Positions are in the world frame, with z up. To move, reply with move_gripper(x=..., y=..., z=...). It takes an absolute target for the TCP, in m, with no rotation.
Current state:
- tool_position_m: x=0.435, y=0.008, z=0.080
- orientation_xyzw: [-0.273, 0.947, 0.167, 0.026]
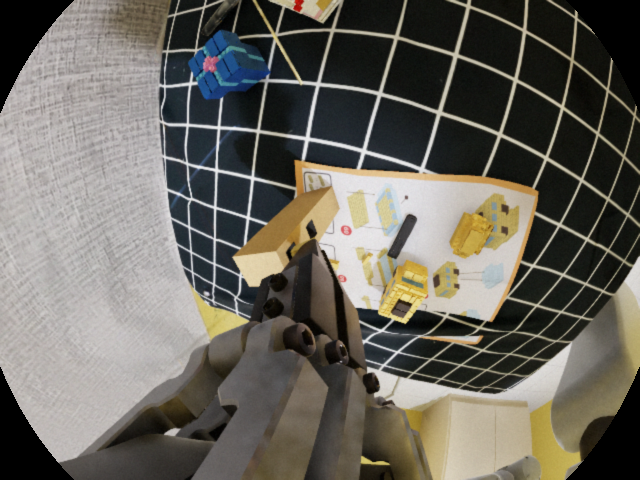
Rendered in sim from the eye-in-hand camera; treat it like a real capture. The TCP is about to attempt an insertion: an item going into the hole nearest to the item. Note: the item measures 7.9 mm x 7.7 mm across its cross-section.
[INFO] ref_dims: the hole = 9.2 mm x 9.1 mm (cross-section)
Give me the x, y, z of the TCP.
x=0.435, y=0.008, z=0.080
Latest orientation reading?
[-0.273, 0.947, 0.167, 0.026]
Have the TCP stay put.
move_gripper(x=0.435, y=0.008, z=0.080)
